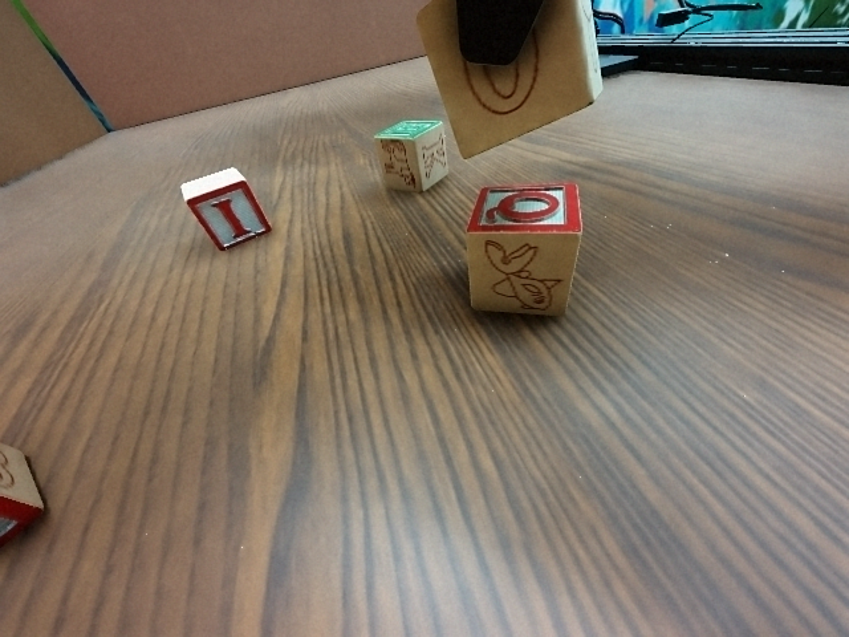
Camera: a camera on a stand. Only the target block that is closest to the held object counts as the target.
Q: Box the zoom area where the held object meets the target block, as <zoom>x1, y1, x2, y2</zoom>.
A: <zoom>410, 20, 660, 270</zoom>
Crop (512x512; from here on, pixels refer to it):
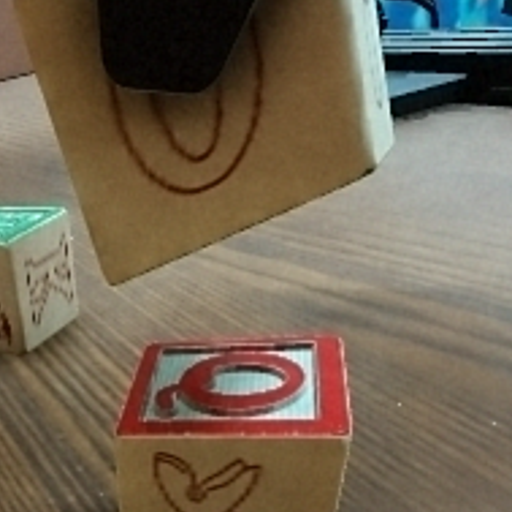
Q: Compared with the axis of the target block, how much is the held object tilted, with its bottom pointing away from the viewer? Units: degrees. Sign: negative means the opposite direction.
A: -11
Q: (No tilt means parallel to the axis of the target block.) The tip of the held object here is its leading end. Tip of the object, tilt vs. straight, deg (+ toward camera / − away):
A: 11°
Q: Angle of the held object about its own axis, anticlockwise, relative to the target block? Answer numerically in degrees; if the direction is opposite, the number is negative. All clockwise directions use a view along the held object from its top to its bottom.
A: -9
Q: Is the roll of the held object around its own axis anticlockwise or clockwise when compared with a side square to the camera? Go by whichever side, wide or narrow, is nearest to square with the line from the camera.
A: clockwise
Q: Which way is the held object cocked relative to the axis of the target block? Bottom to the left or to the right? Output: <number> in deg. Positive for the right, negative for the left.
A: 18
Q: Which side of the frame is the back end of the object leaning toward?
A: Left
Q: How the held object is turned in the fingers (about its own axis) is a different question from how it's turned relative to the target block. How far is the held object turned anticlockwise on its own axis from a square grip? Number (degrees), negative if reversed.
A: -10
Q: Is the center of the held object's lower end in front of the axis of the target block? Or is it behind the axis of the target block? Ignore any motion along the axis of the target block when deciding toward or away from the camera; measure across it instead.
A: behind
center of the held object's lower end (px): [252, 217]
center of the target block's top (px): [233, 380]
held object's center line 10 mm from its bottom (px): [231, 126]
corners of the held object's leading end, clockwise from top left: [104, 291], [175, 245], [396, 146], [377, 173]
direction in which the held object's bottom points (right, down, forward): [0.40, 0.81, 0.42]
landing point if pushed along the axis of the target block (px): [241, 372]
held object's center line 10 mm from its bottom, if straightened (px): [259, 118]
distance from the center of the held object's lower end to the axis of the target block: 3 mm
